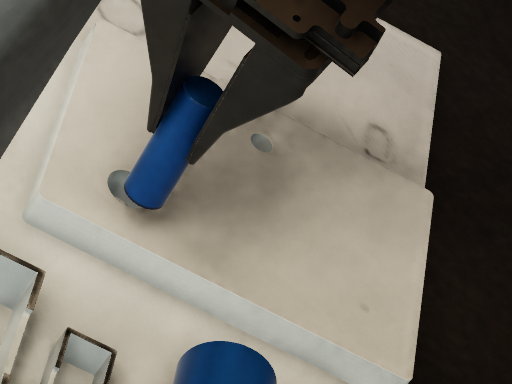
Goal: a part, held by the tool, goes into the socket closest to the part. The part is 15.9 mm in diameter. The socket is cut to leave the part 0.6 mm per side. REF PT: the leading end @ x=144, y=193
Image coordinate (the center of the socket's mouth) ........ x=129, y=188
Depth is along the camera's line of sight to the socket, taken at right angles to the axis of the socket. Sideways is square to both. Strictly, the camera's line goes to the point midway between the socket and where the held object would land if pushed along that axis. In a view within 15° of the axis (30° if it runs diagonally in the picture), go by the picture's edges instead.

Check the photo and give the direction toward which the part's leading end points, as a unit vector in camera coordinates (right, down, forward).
[-0.44, 0.67, 0.60]
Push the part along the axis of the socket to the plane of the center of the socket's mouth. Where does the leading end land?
x=132, y=210
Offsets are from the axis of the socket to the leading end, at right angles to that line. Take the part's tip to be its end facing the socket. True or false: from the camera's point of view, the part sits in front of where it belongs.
True
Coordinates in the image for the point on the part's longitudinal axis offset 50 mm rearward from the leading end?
x=205, y=92
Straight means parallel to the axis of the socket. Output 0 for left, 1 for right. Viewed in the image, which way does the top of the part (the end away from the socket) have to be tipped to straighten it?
1
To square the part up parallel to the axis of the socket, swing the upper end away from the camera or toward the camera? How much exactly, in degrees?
Toward, 1.8 degrees
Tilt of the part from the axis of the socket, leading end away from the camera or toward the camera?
Toward
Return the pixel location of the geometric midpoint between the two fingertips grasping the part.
x=177, y=135
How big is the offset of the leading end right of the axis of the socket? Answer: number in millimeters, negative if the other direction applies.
5.1
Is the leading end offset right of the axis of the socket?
Yes
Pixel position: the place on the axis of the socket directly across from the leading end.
x=141, y=172
